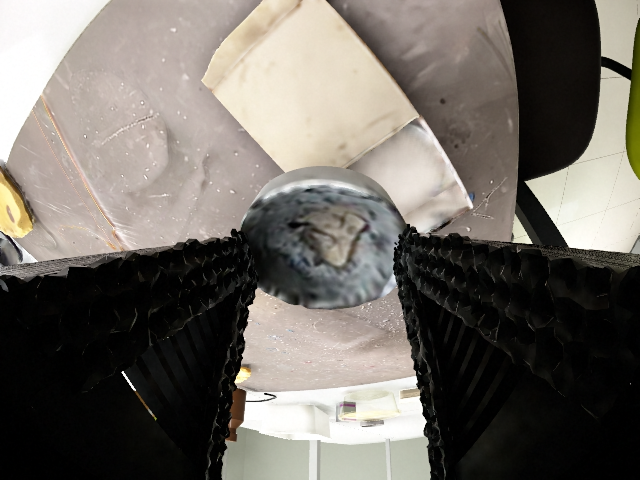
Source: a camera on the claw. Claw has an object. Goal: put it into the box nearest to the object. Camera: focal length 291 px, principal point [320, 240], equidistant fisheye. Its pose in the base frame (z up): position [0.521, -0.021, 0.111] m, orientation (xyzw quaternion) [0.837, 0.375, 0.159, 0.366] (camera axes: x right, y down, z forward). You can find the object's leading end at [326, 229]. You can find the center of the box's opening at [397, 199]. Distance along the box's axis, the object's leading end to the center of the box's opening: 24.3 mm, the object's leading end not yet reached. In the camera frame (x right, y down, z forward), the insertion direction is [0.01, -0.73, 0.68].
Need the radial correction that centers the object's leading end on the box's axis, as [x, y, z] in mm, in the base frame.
[24.1, 17.1, 0.0]
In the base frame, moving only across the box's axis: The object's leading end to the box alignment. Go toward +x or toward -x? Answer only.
+x
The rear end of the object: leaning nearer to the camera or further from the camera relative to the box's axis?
nearer
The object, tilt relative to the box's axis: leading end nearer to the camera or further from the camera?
further
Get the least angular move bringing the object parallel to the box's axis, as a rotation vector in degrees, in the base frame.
[4, 5, 0]
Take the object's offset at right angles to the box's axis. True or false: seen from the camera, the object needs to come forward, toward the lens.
False
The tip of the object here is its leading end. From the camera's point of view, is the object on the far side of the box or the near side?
The near side
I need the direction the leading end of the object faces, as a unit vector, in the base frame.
[0.09, -0.07, -0.99]
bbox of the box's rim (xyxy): [308, 117, 472, 256]
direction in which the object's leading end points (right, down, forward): [0.02, -0.65, 0.76]
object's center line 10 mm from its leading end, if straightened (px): [327, 253]
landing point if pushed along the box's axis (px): [326, 184]
